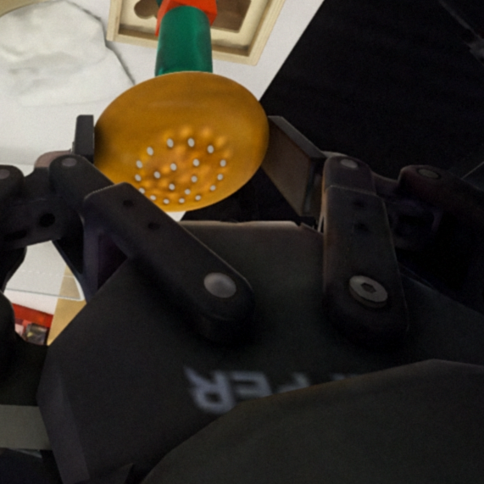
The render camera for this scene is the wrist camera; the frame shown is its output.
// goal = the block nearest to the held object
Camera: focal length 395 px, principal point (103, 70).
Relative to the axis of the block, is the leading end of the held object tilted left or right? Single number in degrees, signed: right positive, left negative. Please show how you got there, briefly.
Leading end at (176, 140)
10 mm back along its center line: (181, 158)
If it were straight, that would be at (175, 159)
The difference has a component of 6.5 px right
At about 2.6 px/mm, that's 6.5 / 2.6 = 2.5 mm
Its tail end leans asin(2.5 / 10) = 14° that way, so its leading end points left
Answer: -14
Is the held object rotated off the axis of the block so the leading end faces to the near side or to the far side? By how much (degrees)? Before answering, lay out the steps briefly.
Leading end at (176, 140)
10 mm back along its center line: (181, 158)
If it were straight, that would be at (175, 159)
The difference has a component of 0.8 px to the near side
At about 1.62 px/mm, that's 0.8 / 1.62 = 0.5 mm
Its tail end leans asin(0.5 / 10) = 3° that way, so its leading end points to the far side
Answer: 3° to the far side
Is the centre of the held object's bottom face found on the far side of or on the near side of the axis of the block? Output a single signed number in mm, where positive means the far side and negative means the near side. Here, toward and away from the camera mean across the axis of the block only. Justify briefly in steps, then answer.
Leading end at (176, 140), block at (183, 90)
Gap along the axis ≈ 42.4 mm
Pushed straight on, it lands at (178, 74)
Its miss has a component of 16.3 px to the near side
Scale that way ≈ 1.51 px/mm
Offset = 16.3 / 1.51 = 10.8 mm
Answer: -10.8
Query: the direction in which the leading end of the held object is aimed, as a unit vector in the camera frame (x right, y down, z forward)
[-0.07, -0.58, 0.81]
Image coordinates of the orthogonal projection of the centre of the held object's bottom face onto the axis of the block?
(181, 157)
